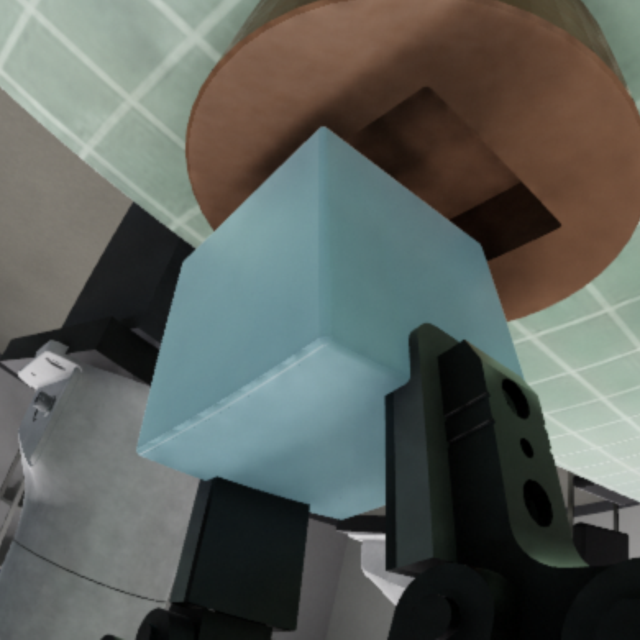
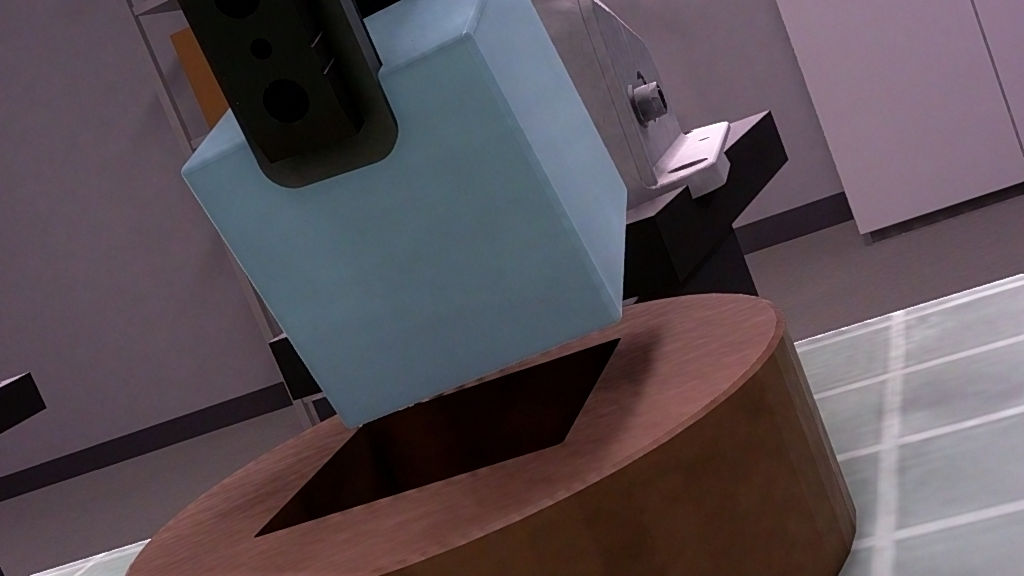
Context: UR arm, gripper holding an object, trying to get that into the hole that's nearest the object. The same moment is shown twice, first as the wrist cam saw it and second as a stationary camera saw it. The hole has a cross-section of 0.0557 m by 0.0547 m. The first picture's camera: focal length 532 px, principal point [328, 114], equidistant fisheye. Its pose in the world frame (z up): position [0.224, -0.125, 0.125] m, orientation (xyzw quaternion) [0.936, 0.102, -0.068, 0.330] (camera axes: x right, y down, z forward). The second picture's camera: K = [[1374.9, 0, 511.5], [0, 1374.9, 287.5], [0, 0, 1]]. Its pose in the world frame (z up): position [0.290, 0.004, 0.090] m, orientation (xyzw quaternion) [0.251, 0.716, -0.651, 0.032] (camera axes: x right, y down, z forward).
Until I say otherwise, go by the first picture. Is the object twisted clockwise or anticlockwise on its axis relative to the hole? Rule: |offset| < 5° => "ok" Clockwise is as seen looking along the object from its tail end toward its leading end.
ok
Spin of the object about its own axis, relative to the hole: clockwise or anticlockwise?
anticlockwise
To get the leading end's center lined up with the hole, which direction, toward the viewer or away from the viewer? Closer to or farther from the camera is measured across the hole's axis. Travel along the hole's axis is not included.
toward
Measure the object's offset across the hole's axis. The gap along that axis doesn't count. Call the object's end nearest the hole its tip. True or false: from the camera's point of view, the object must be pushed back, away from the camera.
False
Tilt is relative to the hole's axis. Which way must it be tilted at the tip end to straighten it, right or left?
right
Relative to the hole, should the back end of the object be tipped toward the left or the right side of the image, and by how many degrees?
Toward the left side, 11 degrees
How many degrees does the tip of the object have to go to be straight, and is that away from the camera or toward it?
10°, toward the camera
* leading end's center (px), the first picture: [330, 256]
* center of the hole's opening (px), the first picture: [412, 213]
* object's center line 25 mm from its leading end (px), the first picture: [333, 341]
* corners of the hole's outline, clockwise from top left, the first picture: [262, 196], [427, 84], [563, 226], [400, 297]
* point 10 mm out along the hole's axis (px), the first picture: [408, 244]
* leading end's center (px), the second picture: [497, 304]
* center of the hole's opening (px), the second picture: [450, 430]
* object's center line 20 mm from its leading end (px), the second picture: [443, 210]
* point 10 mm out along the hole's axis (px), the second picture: [428, 377]
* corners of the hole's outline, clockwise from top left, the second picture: [366, 420], [622, 336], [562, 443], [251, 539]
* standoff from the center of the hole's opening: 16.1 mm
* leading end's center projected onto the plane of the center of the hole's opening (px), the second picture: [530, 386]
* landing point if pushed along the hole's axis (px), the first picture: [343, 206]
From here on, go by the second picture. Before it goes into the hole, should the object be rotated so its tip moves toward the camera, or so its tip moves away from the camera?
It should be rotated so its tip moves toward the camera.
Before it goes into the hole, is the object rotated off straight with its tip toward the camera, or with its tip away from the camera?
It's rotated with its tip away from the camera.
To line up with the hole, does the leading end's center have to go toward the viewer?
yes
